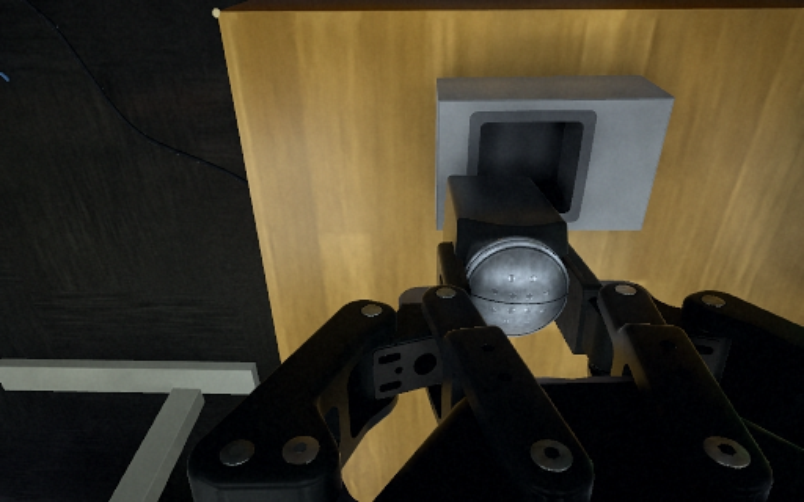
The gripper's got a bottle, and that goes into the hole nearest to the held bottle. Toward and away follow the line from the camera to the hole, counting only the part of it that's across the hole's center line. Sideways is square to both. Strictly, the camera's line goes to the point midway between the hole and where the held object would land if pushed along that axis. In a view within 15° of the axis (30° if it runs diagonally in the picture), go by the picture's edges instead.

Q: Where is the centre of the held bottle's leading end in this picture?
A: (485, 215)
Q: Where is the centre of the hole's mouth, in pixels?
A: (527, 170)
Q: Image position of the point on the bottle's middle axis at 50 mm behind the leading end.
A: (506, 269)
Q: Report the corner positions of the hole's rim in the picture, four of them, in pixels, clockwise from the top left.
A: (480, 122), (585, 121), (569, 213), (475, 213)
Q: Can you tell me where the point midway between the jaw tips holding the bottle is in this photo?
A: (498, 265)
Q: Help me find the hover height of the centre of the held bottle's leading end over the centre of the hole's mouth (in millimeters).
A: 6.1 mm
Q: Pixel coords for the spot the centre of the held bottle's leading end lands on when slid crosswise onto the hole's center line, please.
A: (529, 176)
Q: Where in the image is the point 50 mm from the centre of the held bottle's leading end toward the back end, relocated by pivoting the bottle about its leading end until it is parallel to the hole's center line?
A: (500, 287)
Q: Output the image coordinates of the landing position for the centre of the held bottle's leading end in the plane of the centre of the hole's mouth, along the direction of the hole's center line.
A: (483, 208)
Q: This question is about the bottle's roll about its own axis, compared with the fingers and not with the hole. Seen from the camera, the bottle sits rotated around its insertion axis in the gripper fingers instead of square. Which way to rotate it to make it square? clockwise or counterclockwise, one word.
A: counterclockwise
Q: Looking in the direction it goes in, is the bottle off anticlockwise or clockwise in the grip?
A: clockwise
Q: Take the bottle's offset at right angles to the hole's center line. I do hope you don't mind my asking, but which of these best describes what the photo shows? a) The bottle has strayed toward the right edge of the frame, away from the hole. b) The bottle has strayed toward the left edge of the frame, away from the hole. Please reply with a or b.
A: b
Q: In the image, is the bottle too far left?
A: Yes
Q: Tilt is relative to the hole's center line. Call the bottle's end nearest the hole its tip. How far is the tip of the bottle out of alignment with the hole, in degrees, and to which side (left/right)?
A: 4 degrees, left
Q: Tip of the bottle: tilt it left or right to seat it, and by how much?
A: Right by 4°
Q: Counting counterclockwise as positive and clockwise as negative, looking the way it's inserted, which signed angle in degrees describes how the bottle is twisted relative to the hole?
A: -3°
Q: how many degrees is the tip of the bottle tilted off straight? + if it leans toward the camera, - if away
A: -6°
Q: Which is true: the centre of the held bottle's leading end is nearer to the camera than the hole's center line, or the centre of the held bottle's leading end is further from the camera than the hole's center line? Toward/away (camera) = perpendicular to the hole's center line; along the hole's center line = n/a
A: further
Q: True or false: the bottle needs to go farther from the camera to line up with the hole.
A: False
